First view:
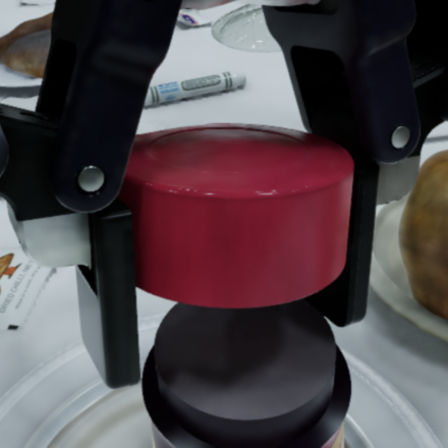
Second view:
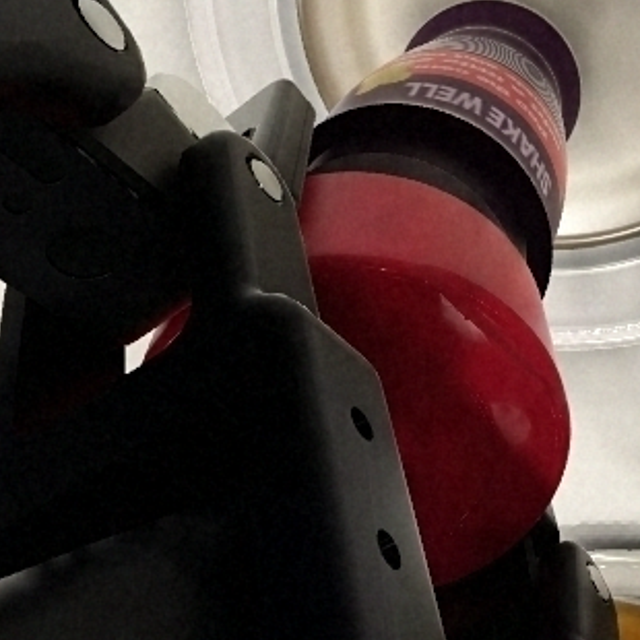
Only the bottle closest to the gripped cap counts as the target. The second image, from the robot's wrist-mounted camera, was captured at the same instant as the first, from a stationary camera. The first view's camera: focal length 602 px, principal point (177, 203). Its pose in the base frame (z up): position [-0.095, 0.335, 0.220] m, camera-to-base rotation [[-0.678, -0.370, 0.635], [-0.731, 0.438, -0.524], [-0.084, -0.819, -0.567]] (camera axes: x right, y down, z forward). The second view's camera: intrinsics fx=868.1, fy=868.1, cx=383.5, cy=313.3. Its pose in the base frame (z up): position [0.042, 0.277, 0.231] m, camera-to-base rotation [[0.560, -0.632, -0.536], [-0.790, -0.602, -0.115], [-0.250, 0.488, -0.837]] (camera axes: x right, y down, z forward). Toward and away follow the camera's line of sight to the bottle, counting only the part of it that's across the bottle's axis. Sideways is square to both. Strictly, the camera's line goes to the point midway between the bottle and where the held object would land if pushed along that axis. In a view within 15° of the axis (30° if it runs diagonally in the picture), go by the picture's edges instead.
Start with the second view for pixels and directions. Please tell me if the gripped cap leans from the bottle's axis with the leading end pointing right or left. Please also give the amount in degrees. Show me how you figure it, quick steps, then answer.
Leading end at (356, 346)
10 mm back along its center line: (353, 392)
If it were straight, that would be at (333, 388)
The difference has a component of 18.9 px right
At about 8.18 px/mm, that's 18.9 / 8.18 = 2.3 mm
Its tail end leans asin(2.3 / 10) = 13° that way, so its leading end points left
Answer: left, 13°

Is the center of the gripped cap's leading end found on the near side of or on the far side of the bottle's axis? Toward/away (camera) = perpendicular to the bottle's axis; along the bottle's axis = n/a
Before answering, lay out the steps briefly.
The second view: leading end at (356, 346), bottle at (386, 279)
The first view: leading end at (225, 248), bottle at (243, 341)
Let g be the gap along the axis, d the offset away from the second view's camera, and s the offset to the right in the second view
s ≈ 0.8 mm
In the second view it looks 9.6 mm out along the axis: 0.52 g + 0.86 d = 9.6
In the first view it looks 19.5 mm out along the axis: 0.67 g - 0.4 d + 0.62 s = 19.5
Solving: g = 25.7 mm, d = -4.4 mm
Answer: near side
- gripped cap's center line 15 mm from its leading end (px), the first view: (226, 181)
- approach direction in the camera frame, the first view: [0.08, 0.82, 0.57]
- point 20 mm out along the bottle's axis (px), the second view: (351, 344)
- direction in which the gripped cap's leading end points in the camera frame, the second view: [0.01, -0.52, 0.85]
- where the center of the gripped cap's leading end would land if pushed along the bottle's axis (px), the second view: (401, 261)
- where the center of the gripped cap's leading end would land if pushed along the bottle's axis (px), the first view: (229, 332)

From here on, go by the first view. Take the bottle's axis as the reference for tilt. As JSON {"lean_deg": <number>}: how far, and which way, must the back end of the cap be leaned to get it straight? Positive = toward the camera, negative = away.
{"lean_deg": 14}

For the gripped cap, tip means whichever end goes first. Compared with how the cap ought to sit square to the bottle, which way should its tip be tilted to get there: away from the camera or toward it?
Away from the camera
